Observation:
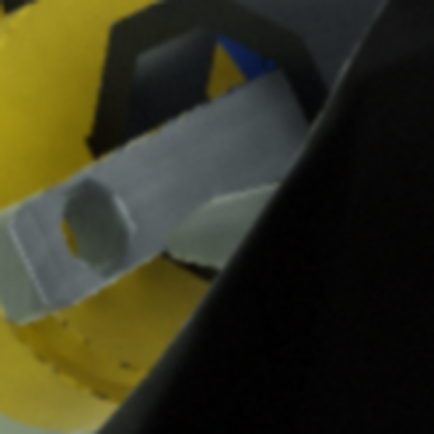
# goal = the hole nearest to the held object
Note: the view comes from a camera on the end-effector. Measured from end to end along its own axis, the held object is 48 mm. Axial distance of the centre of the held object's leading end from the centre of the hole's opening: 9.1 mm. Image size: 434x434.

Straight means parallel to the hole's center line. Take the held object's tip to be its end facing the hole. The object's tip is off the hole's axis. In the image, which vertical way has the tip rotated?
Up
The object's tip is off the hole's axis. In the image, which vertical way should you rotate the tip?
Down
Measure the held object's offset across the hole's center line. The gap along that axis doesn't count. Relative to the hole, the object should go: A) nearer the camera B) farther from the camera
B
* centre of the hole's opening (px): (97, 227)
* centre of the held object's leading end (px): (172, 244)
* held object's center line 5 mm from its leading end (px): (217, 233)
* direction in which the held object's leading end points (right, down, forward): [-0.70, 0.27, 0.67]
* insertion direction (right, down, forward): [-0.66, 0.37, 0.65]
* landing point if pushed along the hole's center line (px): (96, 273)
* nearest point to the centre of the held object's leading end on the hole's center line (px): (172, 196)
